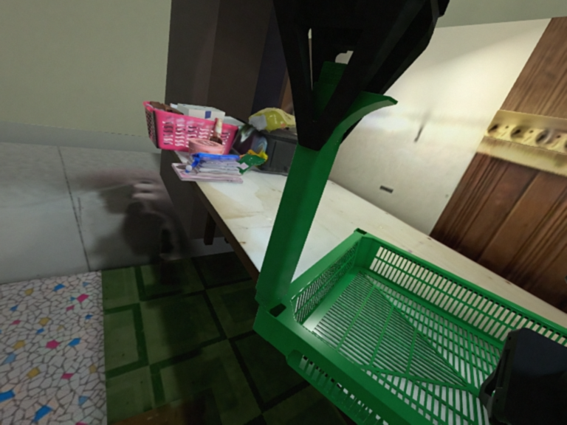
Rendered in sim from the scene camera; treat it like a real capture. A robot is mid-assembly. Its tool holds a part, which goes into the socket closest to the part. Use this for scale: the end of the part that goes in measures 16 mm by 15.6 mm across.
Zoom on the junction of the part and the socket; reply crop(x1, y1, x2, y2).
crop(200, 230, 310, 340)
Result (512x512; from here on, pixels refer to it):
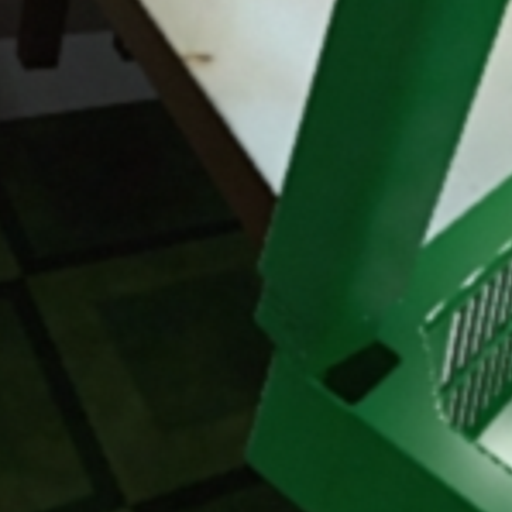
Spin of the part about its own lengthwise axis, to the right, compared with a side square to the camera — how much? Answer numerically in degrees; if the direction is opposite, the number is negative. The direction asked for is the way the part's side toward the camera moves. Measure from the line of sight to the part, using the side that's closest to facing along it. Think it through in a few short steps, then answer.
Across its leading end, its midline runs from [284, 302] to [342, 360]
Square to the camera, that would run from [270, 316] to [354, 345]
So it's rolled about 35° to the left
=> -35
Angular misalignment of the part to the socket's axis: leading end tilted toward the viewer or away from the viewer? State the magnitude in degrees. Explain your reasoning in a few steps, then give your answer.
If it were straight, the part would be seen about 47° from end-on
It's seen about 47° from end-on
Its back end leans 47 - 47 = 0°
=> 0°
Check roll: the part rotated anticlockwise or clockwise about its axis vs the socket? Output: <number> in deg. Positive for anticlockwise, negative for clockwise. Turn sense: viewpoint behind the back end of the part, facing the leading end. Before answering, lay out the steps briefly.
Across its leading end, its midline runs from [284, 302] to [342, 360]
Matched to the socket, that would run from [279, 305] to [347, 357]
So it's rolled about 10° clockwise
=> -10
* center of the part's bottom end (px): [312, 330]
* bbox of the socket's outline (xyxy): [280, 309, 404, 408]
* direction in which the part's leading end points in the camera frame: [-0.26, 0.88, 0.38]
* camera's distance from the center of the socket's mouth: 21.8 cm
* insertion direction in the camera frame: [-0.26, 0.89, 0.38]
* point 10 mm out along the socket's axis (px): [357, 313]
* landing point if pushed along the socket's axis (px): [306, 351]
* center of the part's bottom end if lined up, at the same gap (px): [349, 336]
